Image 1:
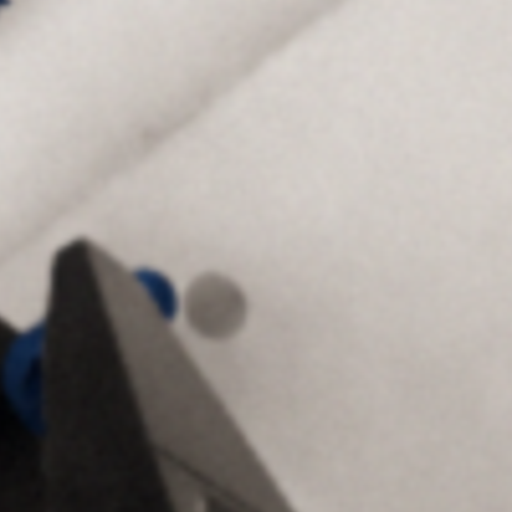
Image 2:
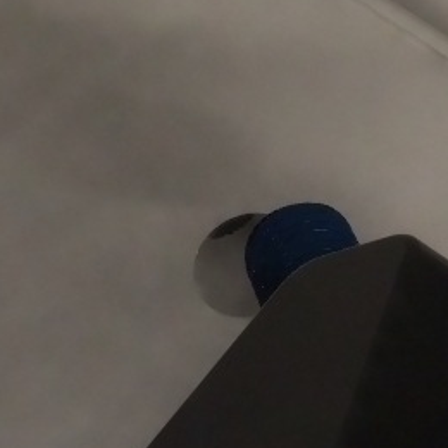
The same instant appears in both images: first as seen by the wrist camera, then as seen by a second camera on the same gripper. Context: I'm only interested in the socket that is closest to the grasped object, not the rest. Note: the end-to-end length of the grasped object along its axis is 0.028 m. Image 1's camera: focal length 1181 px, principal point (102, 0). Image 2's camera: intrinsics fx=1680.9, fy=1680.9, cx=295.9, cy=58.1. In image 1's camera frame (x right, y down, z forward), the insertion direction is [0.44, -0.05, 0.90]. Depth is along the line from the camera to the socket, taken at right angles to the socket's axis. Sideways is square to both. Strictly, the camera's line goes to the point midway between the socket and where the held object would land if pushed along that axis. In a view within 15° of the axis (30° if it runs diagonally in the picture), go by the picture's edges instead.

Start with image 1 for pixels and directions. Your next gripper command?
Tilt the grasped object's back end 3.0 degrees left and 2.6 degrees up in the image, pivoting on its leading end. Shift the grasped object 5.5 mm right and 2.9 mm down in the image. Then guide it straight in.
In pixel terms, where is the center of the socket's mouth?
(214, 306)
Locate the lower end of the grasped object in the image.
(148, 298)
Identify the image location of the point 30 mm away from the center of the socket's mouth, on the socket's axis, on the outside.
(117, 384)
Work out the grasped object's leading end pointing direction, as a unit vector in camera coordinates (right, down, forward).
[0.39, -0.10, 0.92]
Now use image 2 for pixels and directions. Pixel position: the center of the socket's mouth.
(250, 266)
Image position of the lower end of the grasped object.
(297, 247)
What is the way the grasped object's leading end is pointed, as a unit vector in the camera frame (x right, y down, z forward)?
[-0.23, -0.41, 0.88]
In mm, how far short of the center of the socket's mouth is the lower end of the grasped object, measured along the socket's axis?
9.1 mm
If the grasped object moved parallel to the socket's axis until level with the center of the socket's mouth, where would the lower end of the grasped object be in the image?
(266, 194)
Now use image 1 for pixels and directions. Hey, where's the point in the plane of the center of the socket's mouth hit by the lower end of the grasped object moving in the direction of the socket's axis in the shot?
(175, 279)
